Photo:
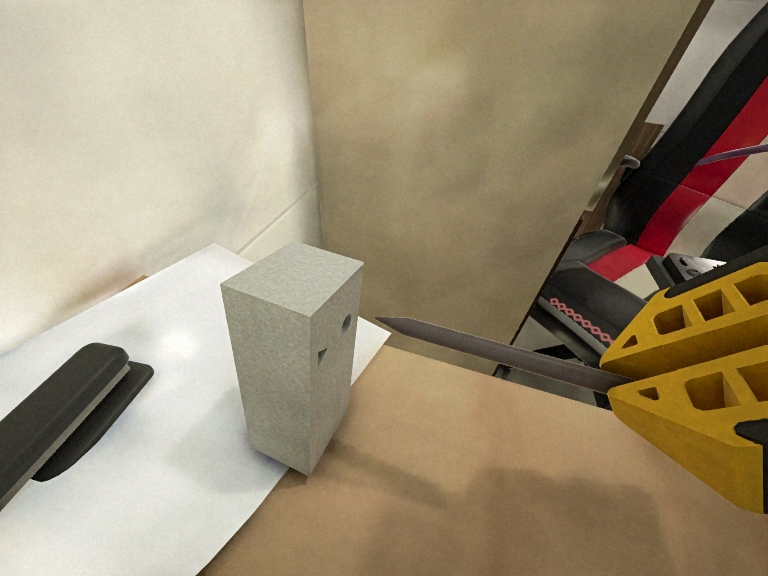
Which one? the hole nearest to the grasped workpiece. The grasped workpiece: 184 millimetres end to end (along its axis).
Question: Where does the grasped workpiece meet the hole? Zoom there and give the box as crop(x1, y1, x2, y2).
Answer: crop(320, 220, 450, 350)
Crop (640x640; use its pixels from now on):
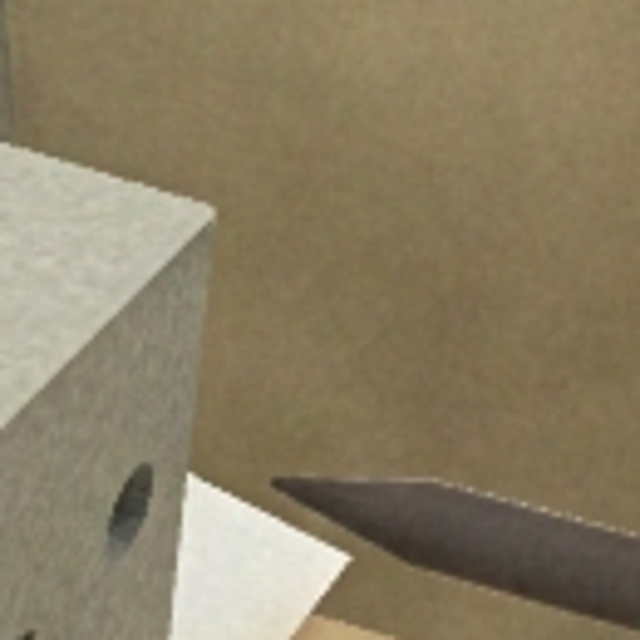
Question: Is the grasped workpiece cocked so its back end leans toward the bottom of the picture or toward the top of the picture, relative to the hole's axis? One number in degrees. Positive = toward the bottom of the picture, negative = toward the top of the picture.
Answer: -3
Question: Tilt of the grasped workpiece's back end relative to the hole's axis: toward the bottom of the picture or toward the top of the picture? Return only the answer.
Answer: up
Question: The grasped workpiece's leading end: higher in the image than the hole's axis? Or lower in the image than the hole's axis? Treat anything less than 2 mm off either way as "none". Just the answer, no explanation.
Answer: higher
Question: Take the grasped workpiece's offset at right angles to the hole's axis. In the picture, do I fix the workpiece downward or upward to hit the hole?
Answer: Fix it downward in the picture.
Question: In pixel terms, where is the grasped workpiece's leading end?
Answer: [270, 481]
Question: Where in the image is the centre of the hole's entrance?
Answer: [129, 512]
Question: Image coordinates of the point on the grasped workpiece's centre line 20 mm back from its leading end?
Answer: [477, 539]
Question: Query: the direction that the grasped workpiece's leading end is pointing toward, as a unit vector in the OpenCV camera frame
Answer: [-0.94, -0.24, 0.26]
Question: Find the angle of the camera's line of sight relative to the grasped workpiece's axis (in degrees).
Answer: 75
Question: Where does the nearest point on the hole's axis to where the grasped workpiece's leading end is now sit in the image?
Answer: [242, 553]
